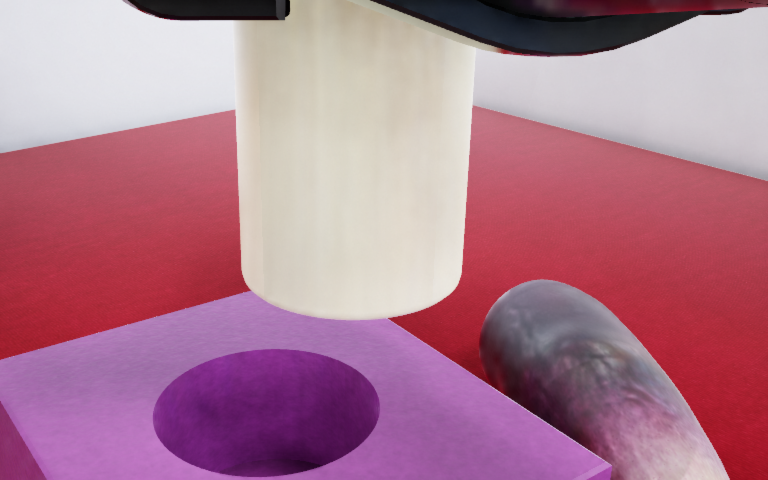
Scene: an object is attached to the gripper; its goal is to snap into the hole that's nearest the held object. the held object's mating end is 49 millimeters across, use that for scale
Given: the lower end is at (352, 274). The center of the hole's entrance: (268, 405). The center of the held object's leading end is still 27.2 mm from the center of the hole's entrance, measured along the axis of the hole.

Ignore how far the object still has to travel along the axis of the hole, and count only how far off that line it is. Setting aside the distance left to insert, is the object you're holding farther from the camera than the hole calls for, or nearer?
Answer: Farther

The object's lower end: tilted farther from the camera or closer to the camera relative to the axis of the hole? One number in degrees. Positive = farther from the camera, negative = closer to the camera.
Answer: -1
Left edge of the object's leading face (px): (243, 275)
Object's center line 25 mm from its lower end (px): (353, 168)
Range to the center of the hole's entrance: 20.1 cm
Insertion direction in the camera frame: [-0.03, 0.92, 0.39]
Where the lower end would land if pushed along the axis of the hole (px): (350, 378)
